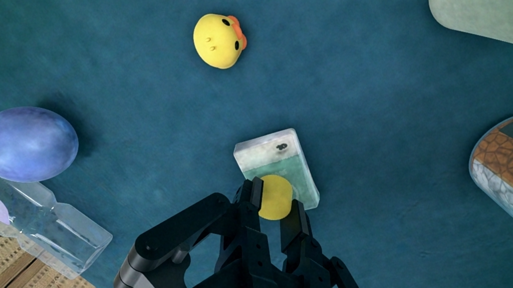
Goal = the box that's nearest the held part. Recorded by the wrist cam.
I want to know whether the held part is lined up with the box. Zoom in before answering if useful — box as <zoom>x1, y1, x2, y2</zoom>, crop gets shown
<zoom>210, 90, 360, 240</zoom>
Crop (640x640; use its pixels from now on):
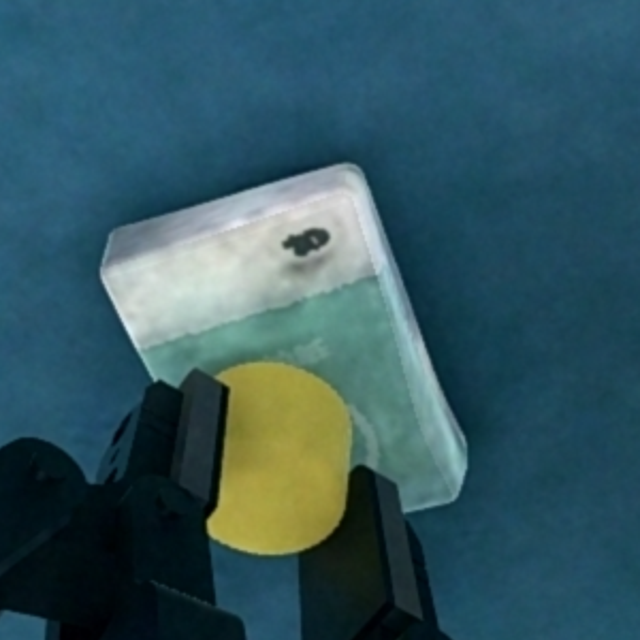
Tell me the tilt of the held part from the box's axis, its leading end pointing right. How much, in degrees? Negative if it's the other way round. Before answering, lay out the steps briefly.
Leading end at (272, 422)
10 mm back along its center line: (266, 460)
If it were straight, that would be at (268, 456)
The difference has a component of 2.0 px left
At about 5.54 px/mm, that's 2.0 / 5.54 = 0.4 mm
Its back end leans asin(0.4 / 10) = 2° that way, so its leading end points right
Final answer: 2
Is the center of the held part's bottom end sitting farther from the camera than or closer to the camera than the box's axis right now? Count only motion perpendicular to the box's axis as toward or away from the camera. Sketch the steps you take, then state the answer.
Leading end at (272, 422), box at (287, 390)
Gap along the axis ≈ 6.2 mm
Pushed straight on, it lands at (274, 403)
Its miss has a component of 14.3 px farther from the camera
Scale that way ≈ 4.23 px/mm
Offset = 14.3 / 4.23 = 3.4 mm
Final answer: Farther
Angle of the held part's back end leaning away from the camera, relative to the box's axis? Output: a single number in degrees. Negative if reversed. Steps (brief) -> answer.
If it were straight, the held part would be seen about 37° from end-on
It's seen about 43° from end-on
Its back end leans 43 - 37 = 6° farther from the camera, so its leading end points closer to the camera
Final answer: 6
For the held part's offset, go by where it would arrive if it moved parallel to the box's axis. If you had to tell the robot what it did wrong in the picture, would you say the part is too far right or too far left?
I'd say it's too far left.
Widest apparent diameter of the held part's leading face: 159 px
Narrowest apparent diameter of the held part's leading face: 118 px
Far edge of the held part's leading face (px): (267, 479)
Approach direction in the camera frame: [0.13, -0.45, 0.88]
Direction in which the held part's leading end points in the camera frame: [0.17, -0.53, 0.83]
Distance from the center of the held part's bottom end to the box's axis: 4.1 mm
